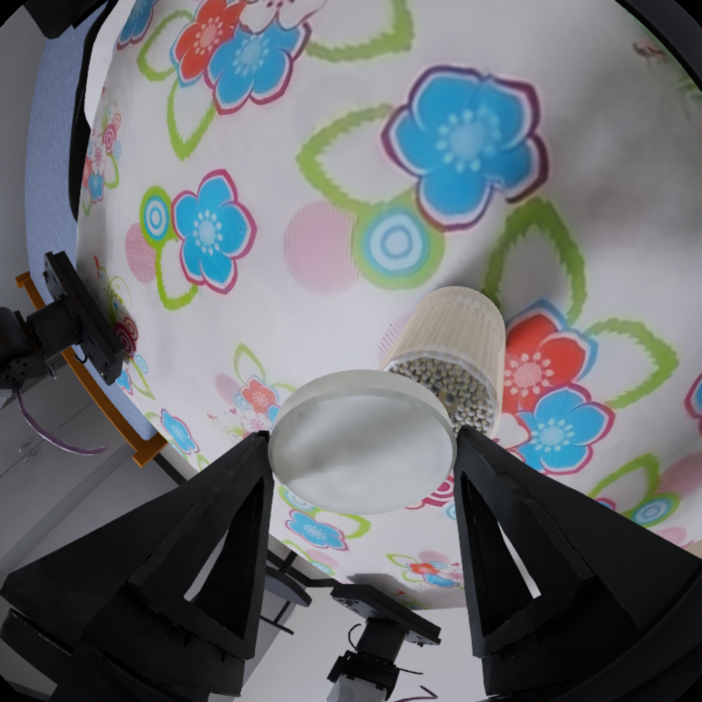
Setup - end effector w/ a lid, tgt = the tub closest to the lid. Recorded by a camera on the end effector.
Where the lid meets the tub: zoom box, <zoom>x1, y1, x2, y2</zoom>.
<zoom>220, 230, 560, 570</zoom>
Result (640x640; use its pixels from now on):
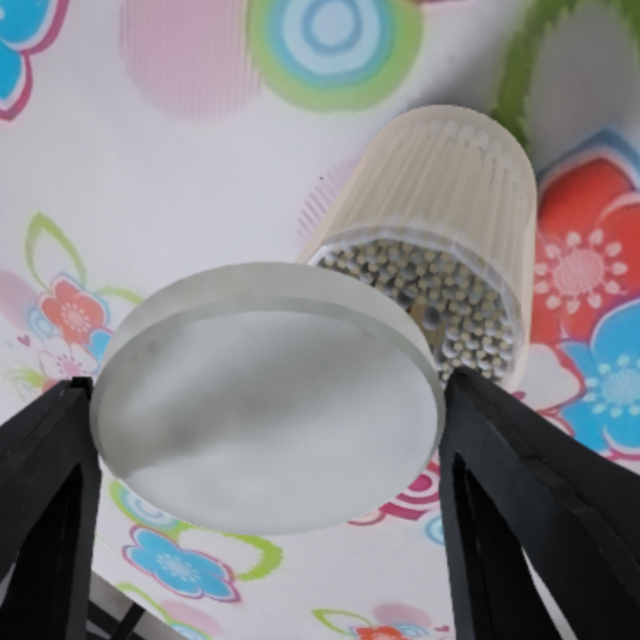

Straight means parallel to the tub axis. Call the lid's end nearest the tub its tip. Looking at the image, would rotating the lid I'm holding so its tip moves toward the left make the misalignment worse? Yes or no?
Yes

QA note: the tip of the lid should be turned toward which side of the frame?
Right

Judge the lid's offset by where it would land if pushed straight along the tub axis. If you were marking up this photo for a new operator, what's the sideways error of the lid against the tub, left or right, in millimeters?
Left, 16.7 mm

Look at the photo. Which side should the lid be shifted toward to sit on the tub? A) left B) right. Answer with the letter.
B

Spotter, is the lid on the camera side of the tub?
Yes

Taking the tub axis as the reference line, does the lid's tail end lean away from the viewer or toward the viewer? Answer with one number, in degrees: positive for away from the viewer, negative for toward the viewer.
-7

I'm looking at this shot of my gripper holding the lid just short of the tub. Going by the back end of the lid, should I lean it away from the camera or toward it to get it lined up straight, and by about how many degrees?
Away from the camera, 7°
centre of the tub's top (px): (398, 342)
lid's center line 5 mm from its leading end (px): (269, 425)
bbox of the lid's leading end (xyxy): [100, 261, 434, 500]
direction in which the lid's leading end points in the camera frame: [0.01, -0.49, 0.87]
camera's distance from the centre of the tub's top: 12.7 cm
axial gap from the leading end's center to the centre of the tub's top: 32.0 mm
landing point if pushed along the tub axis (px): (328, 294)
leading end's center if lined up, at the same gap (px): (354, 459)
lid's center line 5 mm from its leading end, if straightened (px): (256, 424)
